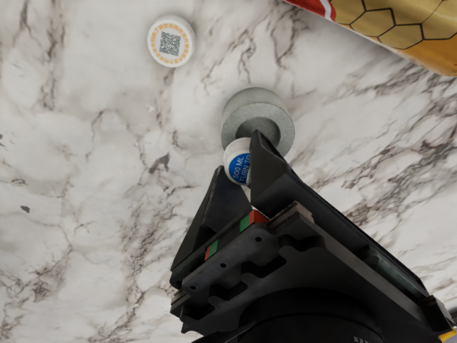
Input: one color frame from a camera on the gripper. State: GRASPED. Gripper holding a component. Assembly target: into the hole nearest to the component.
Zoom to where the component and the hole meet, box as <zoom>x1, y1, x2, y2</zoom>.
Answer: <zoom>180, 80, 310, 210</zoom>
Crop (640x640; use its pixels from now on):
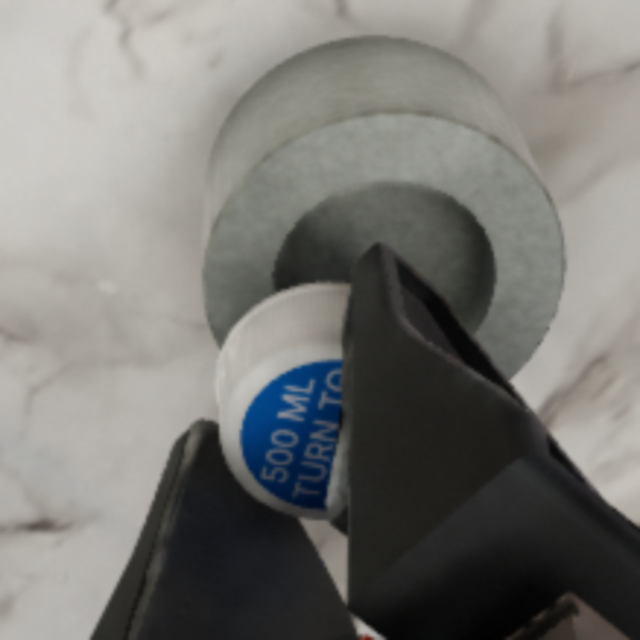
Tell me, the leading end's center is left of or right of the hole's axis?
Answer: Left
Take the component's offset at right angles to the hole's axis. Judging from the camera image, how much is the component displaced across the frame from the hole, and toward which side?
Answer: 10.4 mm toward the left
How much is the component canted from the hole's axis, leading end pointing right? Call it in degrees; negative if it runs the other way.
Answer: 0.0
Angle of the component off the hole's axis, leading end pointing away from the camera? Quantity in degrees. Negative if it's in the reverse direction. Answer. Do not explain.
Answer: -0.8
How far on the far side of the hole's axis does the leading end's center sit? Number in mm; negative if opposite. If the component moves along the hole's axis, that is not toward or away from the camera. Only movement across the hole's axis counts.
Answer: +8.1
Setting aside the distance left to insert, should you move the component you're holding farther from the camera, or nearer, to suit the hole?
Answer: Nearer
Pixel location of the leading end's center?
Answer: [324, 377]
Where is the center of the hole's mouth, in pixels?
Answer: [383, 285]
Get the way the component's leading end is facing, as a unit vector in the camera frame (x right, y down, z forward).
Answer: [-0.01, -0.58, 0.81]
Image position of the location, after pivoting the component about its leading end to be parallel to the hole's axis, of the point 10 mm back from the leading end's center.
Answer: [329, 416]
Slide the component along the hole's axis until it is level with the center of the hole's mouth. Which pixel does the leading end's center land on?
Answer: [320, 344]
